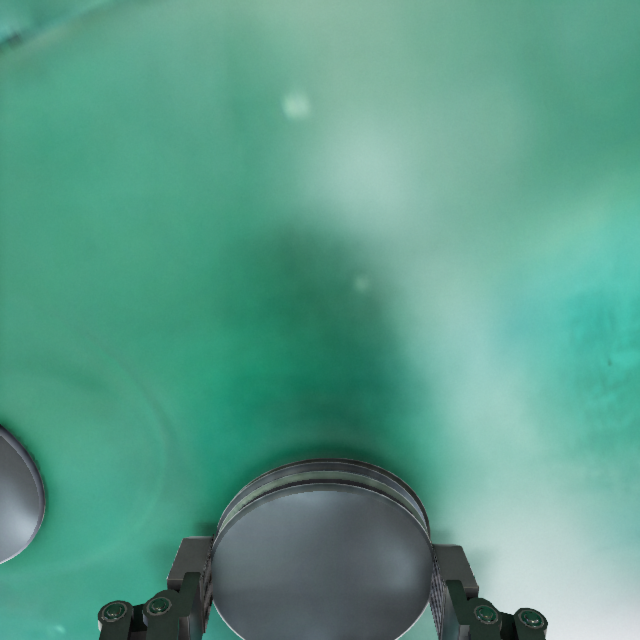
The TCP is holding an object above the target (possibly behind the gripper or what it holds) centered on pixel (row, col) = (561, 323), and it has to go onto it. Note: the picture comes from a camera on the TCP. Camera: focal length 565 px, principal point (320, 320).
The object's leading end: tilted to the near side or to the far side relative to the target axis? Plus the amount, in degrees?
3.4 degrees to the far side
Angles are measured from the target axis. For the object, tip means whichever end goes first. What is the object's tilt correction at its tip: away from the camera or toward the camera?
The tip needs 3.4° toward the camera.
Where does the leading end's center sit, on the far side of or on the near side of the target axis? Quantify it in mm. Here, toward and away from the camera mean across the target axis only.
2.8 mm to the near side
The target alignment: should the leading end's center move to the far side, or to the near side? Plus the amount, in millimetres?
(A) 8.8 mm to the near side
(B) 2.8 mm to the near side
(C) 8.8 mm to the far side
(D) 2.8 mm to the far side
D
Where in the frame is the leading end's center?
(322, 574)
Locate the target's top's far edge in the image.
(325, 634)
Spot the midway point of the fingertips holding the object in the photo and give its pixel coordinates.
(322, 558)
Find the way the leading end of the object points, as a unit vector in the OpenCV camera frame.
[-0.02, -0.37, 0.93]
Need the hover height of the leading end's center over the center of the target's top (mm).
7.0
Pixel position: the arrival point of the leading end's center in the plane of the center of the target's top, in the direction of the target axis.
(321, 554)
